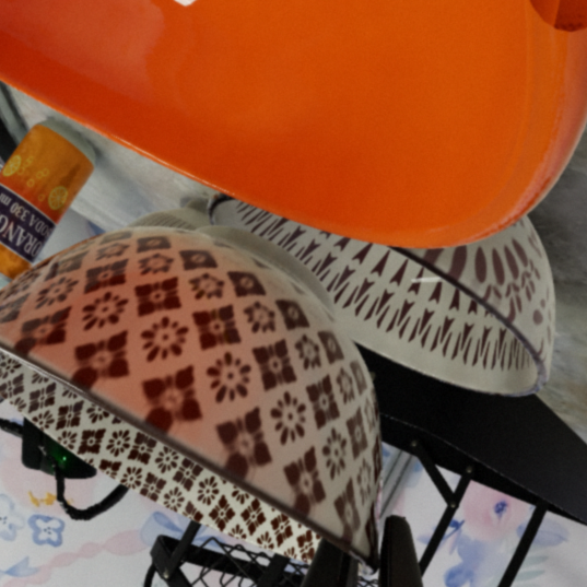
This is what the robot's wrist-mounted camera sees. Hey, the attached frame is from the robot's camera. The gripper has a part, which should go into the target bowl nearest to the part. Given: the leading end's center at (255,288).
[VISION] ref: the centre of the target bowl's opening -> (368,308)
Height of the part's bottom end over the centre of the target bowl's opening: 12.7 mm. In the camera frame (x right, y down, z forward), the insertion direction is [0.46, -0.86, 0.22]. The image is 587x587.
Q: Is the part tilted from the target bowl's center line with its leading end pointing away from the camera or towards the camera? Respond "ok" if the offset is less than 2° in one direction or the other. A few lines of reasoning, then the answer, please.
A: If it were straight, the part would be seen about 79° from end-on
It's seen about 60° from end-on
Its rear end leans 79 - 60 = 19° towards the camera, so its leading end points away from the camera
So: away
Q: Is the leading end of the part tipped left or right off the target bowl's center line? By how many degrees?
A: left, 2°
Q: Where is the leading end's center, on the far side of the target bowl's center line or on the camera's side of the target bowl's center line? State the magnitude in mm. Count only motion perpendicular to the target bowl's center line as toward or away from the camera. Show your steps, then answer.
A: Leading end at (255,288), target bowl at (368,308)
Gap along the axis ≈ 12.7 mm
Pushed straight in, it lands at (276,252)
Its miss has a component of 4.0 px towards the camera
Scale that way ≈ 0.87 px/mm
Offset = 4.0 / 0.87 = 4.6 mm
So: camera's side, 4.6 mm
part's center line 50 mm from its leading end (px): (170,438)
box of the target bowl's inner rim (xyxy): [215, 199, 536, 389]
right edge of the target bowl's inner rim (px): (512,390)
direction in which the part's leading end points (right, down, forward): [0.35, -0.78, 0.53]
